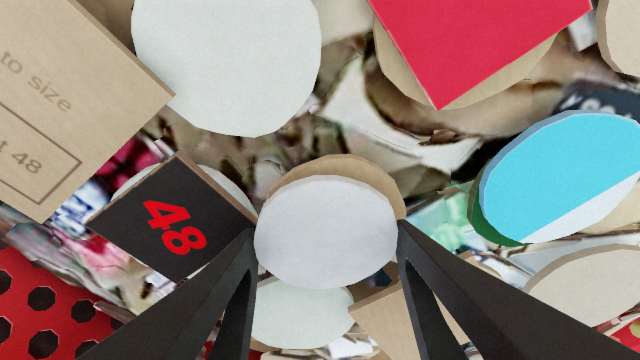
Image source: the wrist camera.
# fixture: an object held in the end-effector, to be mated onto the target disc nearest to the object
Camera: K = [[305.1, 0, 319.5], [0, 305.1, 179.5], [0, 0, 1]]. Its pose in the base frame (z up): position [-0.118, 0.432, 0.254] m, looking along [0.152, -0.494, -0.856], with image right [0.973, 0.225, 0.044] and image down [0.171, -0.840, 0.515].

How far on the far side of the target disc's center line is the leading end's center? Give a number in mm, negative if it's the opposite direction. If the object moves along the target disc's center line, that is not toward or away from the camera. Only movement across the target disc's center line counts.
0.5

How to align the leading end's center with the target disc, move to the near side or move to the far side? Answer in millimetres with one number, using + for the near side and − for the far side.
0.5

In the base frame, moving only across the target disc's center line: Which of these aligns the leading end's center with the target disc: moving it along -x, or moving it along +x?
+x

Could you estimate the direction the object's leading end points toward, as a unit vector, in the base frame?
[-0.01, 0.00, -1.00]

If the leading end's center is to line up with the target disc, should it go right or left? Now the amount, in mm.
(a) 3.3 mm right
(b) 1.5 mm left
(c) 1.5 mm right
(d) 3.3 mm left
a

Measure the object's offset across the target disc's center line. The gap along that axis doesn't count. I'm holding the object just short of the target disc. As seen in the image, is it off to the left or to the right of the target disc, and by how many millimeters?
To the left, 3.3 mm

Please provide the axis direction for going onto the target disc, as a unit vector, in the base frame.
[0.00, 0.00, -1.00]

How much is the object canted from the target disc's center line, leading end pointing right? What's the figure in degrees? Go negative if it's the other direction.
0

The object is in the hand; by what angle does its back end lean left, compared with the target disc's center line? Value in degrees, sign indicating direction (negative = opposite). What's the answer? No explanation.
0

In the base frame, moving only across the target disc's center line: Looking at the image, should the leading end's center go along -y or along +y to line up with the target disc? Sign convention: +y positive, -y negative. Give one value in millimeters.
1.5
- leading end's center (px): [326, 236]
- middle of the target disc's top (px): [333, 223]
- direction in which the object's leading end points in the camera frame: [-0.05, -0.52, 0.85]
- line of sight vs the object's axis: 42°
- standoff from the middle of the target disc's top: 6.3 mm
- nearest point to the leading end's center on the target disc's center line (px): [334, 234]
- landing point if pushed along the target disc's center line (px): [325, 225]
